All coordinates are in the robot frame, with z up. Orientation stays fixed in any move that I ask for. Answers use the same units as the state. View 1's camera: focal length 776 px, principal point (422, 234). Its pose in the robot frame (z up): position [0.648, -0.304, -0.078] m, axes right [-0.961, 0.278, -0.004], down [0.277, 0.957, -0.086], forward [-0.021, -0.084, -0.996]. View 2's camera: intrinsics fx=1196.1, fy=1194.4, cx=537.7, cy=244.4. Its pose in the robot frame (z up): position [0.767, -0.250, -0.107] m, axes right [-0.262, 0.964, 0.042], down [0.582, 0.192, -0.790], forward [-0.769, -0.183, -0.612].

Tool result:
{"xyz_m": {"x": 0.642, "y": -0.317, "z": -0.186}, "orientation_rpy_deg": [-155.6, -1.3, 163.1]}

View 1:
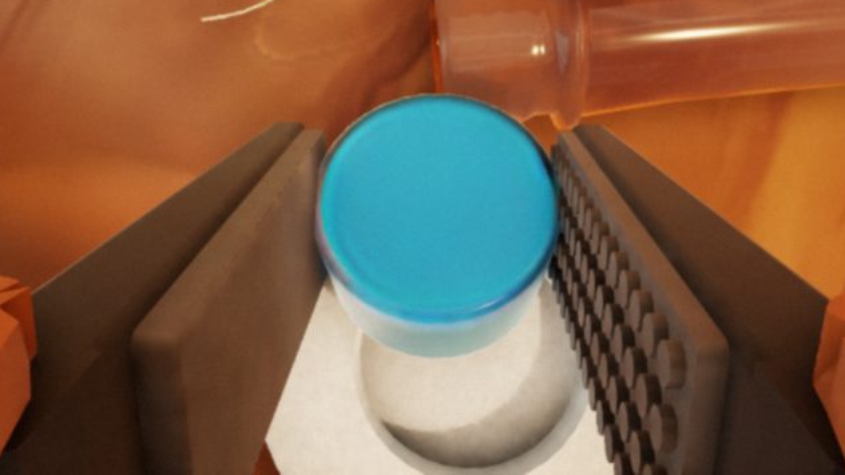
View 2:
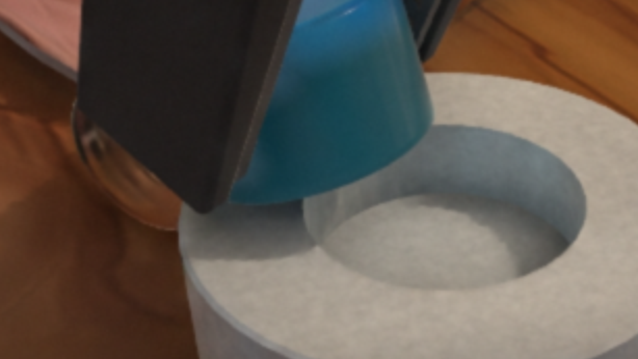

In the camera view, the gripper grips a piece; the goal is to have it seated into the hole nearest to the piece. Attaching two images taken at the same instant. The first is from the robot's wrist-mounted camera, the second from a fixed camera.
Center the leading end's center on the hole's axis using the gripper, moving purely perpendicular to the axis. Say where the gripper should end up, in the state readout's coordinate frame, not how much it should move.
{"x": 0.641, "y": -0.300, "z": -0.186}
